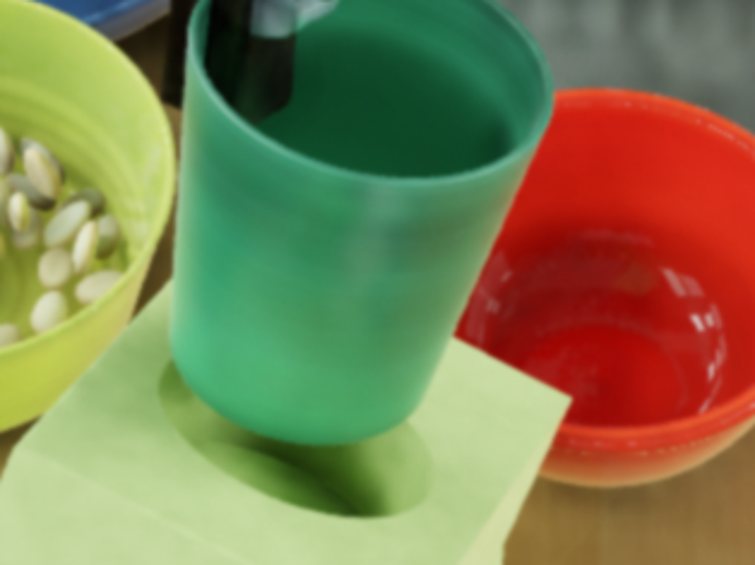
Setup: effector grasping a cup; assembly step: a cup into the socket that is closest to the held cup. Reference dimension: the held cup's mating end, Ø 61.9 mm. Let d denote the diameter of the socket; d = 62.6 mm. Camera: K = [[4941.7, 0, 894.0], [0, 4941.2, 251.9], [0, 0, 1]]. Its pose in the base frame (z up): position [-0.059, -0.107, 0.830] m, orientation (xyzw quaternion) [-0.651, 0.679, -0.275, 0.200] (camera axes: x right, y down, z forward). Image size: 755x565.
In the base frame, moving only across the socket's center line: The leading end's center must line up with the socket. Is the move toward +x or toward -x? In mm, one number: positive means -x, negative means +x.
6.6
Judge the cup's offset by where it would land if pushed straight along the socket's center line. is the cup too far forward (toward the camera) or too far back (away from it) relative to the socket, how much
too far back, 5.4 mm
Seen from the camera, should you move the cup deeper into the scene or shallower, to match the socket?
Shallower
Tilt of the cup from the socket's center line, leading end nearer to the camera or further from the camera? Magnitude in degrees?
further, 13.7°
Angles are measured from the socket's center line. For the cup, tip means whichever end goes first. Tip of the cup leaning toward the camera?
No
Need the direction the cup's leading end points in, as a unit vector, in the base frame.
[-0.17, 0.19, -0.97]
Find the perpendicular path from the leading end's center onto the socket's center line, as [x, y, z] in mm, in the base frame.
[-6.6, -4.4, 0.9]
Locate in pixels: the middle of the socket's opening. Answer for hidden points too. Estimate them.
(297, 429)
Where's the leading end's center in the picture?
(298, 359)
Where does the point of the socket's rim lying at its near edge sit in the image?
(269, 496)
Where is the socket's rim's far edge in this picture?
(325, 366)
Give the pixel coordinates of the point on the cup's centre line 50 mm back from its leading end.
(342, 183)
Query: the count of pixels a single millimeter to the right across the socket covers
4.7
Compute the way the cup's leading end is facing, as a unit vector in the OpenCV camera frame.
[-0.26, 0.75, 0.62]
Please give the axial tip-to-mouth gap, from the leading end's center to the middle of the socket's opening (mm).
12.6 mm
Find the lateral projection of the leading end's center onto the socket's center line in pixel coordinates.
(319, 381)
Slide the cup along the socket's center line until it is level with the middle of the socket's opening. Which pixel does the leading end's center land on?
(277, 407)
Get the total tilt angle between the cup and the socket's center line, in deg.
15.4°
